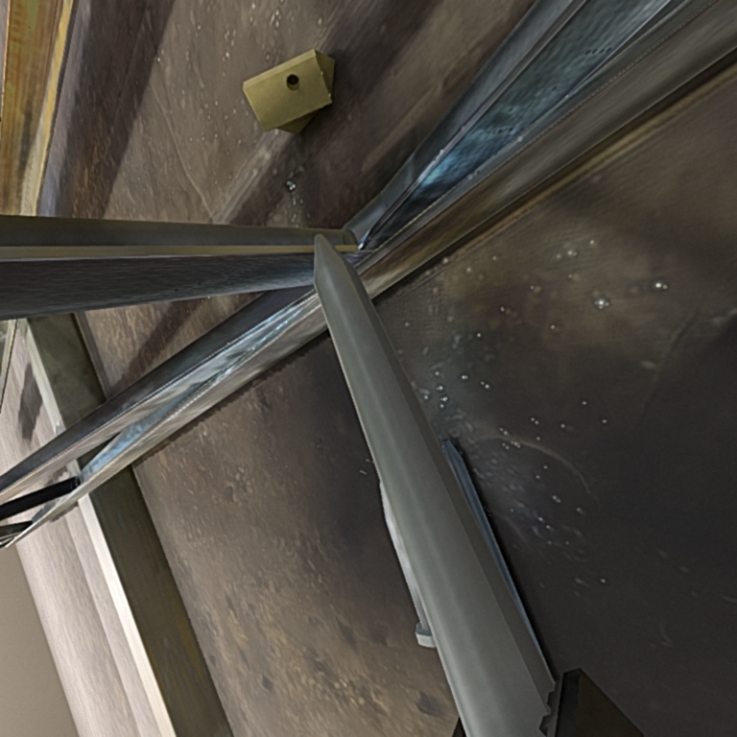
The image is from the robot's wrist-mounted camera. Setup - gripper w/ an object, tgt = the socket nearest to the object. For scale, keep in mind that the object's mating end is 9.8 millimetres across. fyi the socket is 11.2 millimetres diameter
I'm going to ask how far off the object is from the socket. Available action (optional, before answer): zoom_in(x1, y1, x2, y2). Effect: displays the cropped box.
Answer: zoom_in(190, 0, 490, 300)
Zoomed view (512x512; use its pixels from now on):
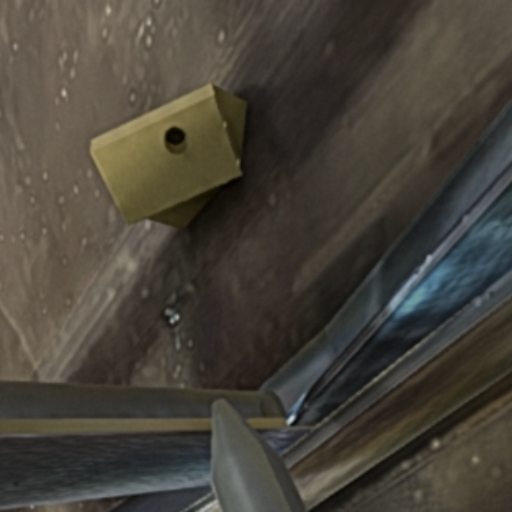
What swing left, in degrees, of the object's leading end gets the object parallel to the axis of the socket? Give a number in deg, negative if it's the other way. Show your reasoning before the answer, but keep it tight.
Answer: Leading end at (219, 404)
30 mm back along its center line: (245, 467)
If it were straight, that would be at (231, 474)
The difference has a component of 14.7 px right
At about 4.15 px/mm, that's 14.7 / 4.15 = 3.5 mm
Its tail end leans asin(3.5 / 30) = 7° that way, so its leading end points left
Answer: -7
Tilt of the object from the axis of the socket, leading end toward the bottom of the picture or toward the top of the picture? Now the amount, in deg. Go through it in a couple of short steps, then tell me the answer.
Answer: Leading end at (219, 404)
30 mm back along its center line: (245, 467)
If it were straight, that would be at (231, 474)
The difference has a component of 5.5 px toward the top of the picture
At about 3.37 px/mm, that's 5.5 / 3.37 = 1.6 mm
Its tail end leans asin(1.6 / 30) = 3° that way, so its leading end points toward the bottom of the picture
Answer: down, 3°
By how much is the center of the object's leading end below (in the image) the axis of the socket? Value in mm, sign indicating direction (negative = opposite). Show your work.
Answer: Leading end at (219, 404), socket at (175, 140)
Gap along the axis ≈ 221.2 mm
Pushed straight in, it lands at (176, 141)
Its miss has a component of 0.8 px toward the bottom of the picture
Scale that way ≈ 2.55 px/mm
Offset = 0.8 / 2.55 = 0.3 mm
Answer: +0.3
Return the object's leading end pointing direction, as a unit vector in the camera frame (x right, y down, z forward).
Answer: [-0.29, -0.72, 0.64]
